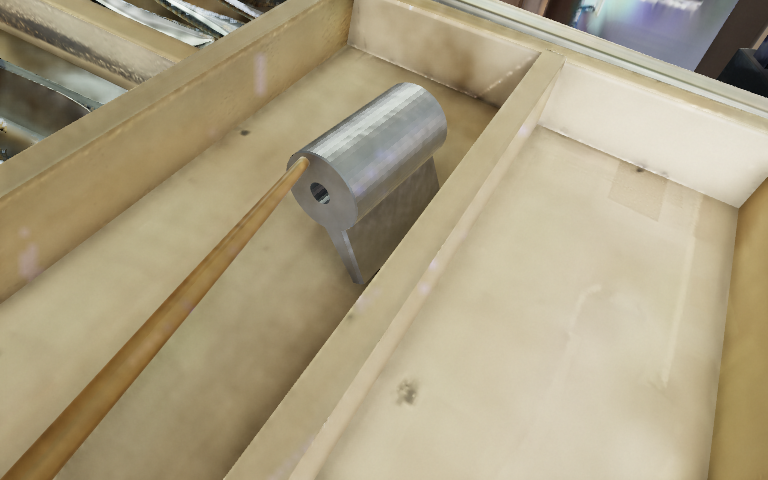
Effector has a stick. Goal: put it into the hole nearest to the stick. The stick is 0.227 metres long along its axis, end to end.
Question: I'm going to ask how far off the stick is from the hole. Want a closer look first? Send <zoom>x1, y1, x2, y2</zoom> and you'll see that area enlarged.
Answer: <zoom>170, 90, 340, 260</zoom>
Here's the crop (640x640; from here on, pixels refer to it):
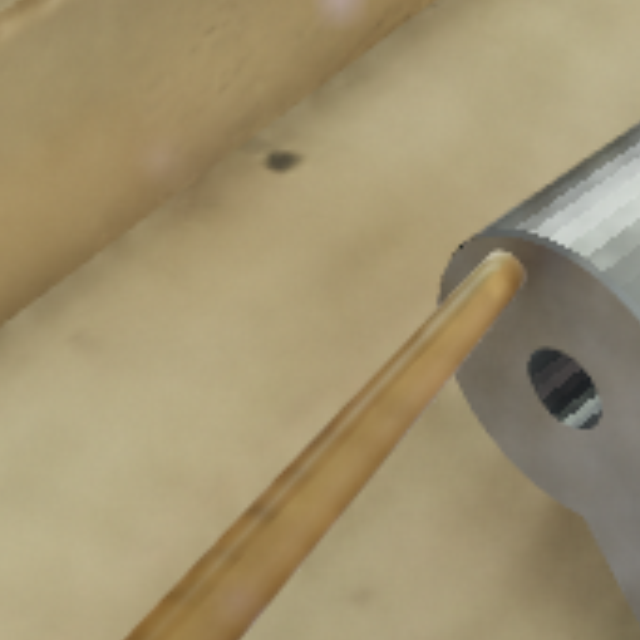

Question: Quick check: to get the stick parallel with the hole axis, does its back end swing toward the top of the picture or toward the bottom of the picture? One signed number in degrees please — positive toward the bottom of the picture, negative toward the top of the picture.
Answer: -11

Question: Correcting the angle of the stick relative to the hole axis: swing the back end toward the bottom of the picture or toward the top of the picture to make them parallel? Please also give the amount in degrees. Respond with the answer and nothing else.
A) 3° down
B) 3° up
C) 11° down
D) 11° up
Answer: D

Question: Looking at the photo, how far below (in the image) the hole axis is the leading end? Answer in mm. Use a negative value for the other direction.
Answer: -9

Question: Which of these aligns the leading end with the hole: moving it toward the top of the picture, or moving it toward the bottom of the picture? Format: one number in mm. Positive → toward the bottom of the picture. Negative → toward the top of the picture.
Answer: 9

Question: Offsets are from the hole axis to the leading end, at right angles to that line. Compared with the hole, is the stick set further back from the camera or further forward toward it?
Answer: Further forward

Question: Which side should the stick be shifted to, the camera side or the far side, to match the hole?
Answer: The far side, 5 mm.

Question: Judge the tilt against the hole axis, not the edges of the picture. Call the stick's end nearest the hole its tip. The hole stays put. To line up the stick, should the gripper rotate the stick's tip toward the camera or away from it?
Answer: Rotate the tip 2° toward the camera.

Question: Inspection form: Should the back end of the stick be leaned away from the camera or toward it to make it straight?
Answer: The back end should be leaned 2° away from the camera.

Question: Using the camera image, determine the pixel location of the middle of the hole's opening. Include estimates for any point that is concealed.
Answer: [564, 389]

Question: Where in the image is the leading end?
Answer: [508, 268]

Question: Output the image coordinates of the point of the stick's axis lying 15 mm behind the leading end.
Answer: [388, 405]

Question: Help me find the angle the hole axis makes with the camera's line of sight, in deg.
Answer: 56°

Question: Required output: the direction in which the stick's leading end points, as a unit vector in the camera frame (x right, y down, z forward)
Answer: [0.45, -0.69, 0.57]

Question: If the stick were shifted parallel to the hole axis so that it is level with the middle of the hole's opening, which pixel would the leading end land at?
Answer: [516, 262]
